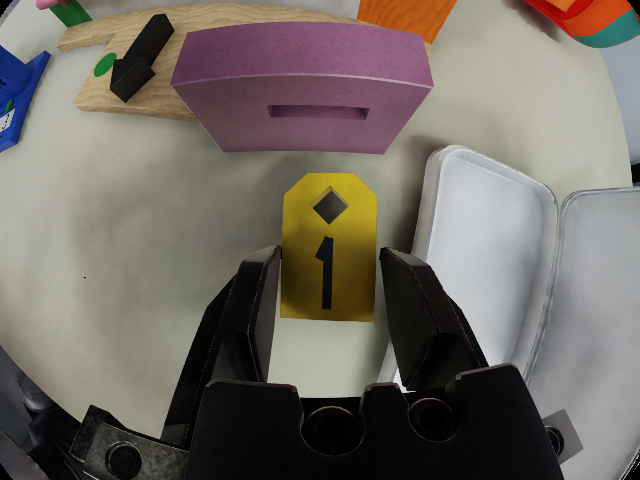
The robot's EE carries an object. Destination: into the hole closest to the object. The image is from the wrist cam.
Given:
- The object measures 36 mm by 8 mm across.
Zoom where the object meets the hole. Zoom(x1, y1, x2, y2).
zoom(170, 50, 480, 360)
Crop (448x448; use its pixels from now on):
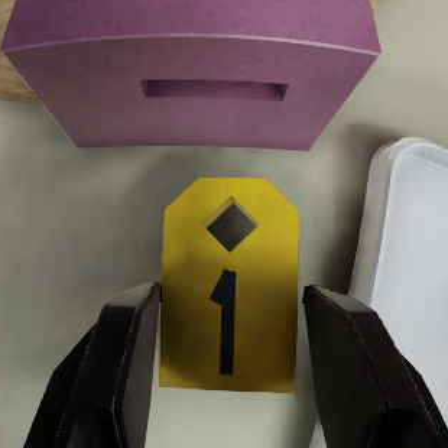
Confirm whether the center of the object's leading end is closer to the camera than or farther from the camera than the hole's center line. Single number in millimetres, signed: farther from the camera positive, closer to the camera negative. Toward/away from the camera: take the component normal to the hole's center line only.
15
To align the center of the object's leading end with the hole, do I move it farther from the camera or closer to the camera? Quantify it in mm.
closer, 15 mm
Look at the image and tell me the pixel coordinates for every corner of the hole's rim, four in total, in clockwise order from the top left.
(140, 79), (289, 84), (282, 101), (144, 97)
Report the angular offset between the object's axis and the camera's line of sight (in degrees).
72°
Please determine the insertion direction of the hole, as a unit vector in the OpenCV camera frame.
[0.01, -1.00, 0.06]
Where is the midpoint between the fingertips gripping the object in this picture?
(228, 299)
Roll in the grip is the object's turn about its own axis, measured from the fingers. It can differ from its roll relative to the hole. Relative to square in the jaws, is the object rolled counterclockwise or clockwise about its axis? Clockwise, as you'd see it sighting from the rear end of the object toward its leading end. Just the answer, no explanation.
counterclockwise
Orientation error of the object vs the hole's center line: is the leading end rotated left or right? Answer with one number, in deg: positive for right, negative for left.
1
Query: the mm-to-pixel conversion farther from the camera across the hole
1.9
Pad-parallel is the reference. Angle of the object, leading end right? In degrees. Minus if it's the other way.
0
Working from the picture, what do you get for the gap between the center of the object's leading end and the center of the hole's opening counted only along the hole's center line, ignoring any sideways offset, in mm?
21 mm
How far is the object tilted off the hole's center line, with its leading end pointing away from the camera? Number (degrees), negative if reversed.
1
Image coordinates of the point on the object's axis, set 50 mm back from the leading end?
(227, 363)
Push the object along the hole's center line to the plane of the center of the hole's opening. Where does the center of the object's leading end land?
(232, 114)
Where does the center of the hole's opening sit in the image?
(214, 89)
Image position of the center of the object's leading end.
(232, 181)
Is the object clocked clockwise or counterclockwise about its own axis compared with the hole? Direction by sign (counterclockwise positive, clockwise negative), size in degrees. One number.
9
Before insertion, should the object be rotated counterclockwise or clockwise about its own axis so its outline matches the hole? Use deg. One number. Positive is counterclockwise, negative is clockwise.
-9
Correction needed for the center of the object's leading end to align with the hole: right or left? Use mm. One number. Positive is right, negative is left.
-5
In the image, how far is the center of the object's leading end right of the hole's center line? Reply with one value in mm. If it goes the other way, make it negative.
5
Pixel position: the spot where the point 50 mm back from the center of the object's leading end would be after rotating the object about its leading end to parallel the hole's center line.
(230, 362)
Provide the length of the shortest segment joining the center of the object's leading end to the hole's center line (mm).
16 mm
